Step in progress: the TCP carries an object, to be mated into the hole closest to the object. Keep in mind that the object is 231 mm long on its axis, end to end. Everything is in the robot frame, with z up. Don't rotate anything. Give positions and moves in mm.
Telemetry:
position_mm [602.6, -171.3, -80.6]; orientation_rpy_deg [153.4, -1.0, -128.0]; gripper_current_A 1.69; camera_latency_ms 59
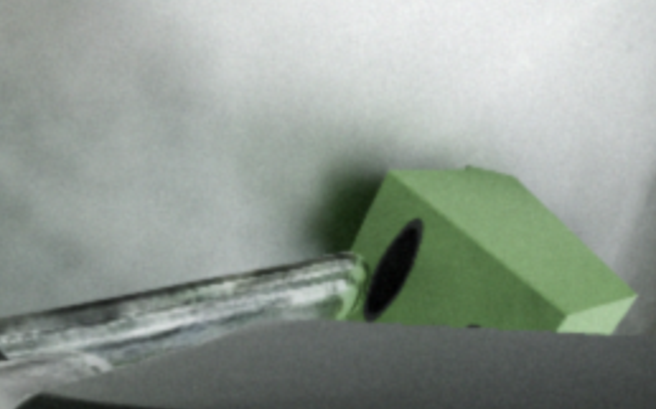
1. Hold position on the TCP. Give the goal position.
[602.6, -171.3, -80.6]
